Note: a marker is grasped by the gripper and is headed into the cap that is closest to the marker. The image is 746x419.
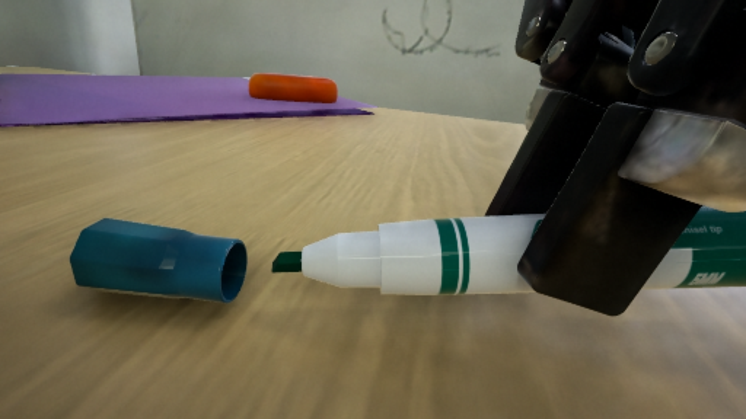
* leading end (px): [270, 264]
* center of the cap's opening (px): [234, 270]
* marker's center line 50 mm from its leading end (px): [490, 256]
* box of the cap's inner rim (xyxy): [221, 242, 246, 299]
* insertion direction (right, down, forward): [-0.99, -0.11, 0.07]
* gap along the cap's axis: 0.0084 m
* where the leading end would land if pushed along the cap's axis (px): [234, 260]
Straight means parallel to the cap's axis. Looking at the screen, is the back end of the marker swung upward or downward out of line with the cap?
upward
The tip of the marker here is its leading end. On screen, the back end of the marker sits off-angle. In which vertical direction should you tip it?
Down
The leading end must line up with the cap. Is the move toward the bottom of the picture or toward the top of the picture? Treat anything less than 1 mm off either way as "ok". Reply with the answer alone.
down
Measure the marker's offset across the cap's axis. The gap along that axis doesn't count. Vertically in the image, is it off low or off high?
High
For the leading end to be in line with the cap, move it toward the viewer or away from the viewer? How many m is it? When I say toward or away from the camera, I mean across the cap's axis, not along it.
away, 0.0011 m
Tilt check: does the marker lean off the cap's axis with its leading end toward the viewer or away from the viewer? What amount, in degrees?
toward, 4 degrees
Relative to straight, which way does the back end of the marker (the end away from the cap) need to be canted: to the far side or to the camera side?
Camera side
